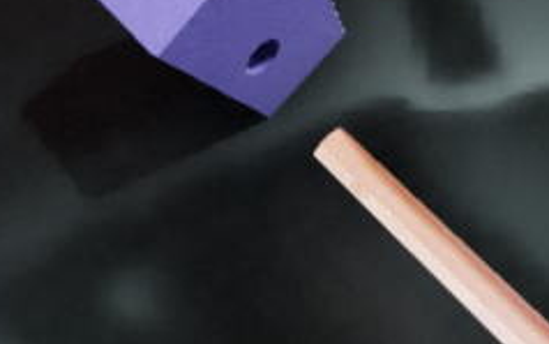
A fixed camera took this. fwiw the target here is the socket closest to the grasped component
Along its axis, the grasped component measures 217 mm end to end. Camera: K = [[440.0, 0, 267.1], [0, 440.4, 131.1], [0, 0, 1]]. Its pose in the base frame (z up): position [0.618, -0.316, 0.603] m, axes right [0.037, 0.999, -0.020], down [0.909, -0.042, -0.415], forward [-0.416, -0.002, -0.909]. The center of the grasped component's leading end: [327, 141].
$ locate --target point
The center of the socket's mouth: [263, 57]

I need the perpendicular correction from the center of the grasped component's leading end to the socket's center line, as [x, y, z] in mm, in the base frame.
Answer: [-2.4, 2.9, -1.6]
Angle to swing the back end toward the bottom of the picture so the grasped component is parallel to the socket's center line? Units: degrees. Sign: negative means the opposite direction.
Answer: -1
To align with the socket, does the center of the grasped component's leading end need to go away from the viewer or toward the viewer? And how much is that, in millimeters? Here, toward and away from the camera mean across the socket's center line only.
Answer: Away, 2.9 mm
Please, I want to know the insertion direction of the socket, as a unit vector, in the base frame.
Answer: [-0.76, -0.65, 0.00]
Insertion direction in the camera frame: [-0.67, -0.67, 0.32]
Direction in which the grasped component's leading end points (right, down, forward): [-0.66, -0.68, 0.34]
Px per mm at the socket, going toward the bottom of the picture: 5.7
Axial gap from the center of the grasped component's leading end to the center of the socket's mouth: 19.3 mm
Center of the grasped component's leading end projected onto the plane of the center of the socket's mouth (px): [246, 65]
